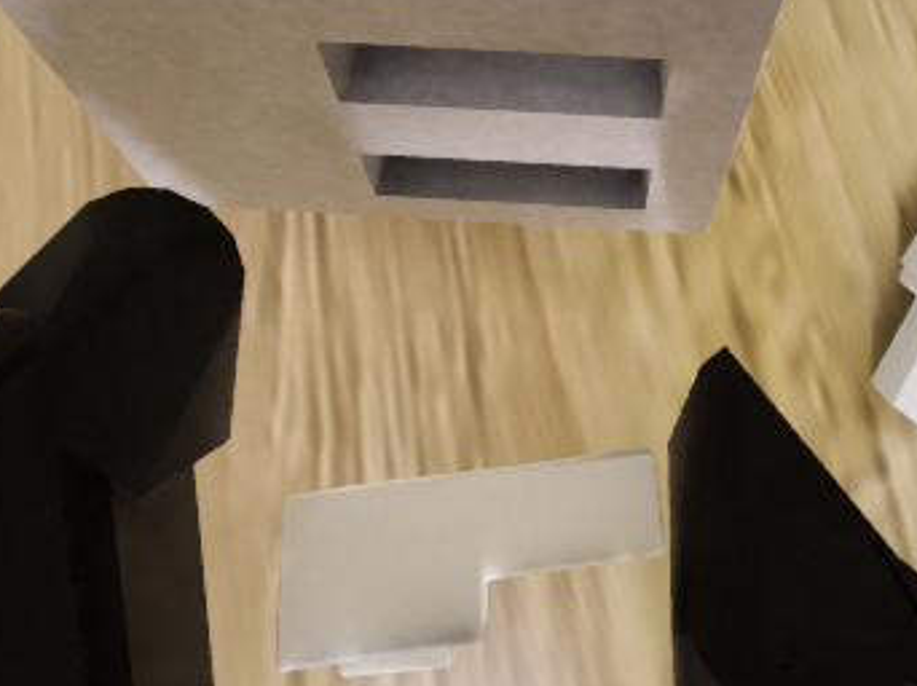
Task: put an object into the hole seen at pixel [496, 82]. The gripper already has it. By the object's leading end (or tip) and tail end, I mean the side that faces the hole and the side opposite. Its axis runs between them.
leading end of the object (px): (475, 470)
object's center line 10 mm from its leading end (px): (482, 648)
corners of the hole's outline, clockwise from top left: (315, 41), (671, 59), (661, 119), (338, 102)
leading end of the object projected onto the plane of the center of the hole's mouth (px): (507, 162)
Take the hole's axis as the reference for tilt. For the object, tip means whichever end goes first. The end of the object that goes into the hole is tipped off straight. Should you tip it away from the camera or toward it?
away
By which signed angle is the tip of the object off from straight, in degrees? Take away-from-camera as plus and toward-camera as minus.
-8°
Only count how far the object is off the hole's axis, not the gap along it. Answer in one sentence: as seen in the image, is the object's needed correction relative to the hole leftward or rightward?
Its needed correction is leftward.
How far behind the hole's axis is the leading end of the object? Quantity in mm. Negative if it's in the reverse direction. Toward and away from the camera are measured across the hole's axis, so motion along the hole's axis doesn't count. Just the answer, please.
15.2
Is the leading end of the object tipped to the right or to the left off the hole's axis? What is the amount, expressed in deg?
10° left
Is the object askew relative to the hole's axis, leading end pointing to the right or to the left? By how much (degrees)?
10° left
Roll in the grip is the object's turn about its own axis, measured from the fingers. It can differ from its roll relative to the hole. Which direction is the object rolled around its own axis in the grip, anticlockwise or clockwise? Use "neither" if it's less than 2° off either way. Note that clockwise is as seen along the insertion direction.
neither
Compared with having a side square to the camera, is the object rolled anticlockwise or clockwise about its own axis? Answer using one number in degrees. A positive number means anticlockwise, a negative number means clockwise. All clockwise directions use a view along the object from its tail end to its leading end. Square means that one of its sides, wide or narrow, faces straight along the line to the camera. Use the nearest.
3
